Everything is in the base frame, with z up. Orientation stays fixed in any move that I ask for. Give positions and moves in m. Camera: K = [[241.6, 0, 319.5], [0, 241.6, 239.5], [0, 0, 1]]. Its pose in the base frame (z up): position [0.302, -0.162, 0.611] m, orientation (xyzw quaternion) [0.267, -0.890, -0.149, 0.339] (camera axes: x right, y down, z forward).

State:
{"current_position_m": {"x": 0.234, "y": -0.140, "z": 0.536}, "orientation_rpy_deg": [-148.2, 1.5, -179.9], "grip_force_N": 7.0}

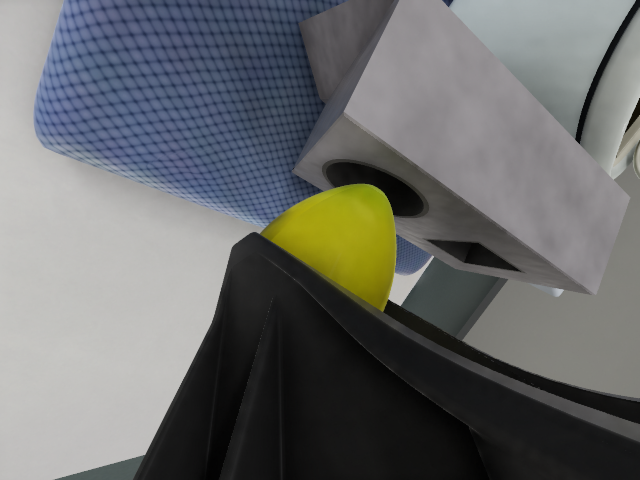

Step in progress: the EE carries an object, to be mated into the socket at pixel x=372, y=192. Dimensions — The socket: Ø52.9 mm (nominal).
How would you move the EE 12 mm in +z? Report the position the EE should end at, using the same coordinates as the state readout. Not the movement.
{"x": 0.234, "y": -0.140, "z": 0.548}
